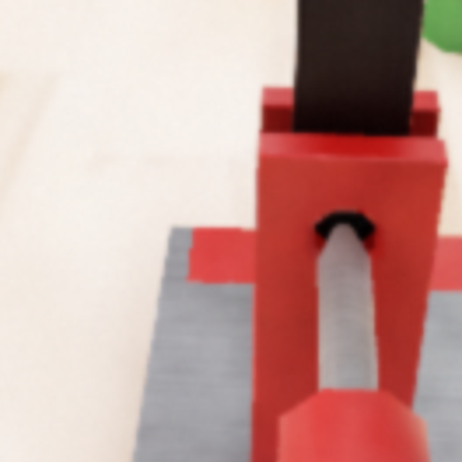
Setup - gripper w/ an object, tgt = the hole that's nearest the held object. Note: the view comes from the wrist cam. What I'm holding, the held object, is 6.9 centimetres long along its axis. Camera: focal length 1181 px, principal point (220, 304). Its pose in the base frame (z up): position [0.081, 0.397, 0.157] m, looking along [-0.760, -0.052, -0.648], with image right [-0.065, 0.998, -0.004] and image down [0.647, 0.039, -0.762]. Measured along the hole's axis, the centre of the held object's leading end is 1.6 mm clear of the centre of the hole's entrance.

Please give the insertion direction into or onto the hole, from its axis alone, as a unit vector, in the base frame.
[-1.00, 0.00, 0.00]
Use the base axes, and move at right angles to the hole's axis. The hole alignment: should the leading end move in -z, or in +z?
-z
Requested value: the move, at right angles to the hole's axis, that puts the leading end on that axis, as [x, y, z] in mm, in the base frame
[0.0, 0.5, -2.6]
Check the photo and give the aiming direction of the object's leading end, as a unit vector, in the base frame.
[-1.00, -0.01, 0.01]
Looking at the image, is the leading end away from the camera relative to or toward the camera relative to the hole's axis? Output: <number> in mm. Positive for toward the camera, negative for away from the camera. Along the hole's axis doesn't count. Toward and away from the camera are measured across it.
3
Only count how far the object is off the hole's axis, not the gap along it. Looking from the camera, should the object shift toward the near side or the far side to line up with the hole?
Far side
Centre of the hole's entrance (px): (345, 240)
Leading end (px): (342, 231)
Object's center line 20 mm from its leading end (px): (347, 346)
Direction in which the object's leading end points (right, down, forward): [0.05, -0.66, 0.75]
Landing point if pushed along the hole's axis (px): (342, 223)
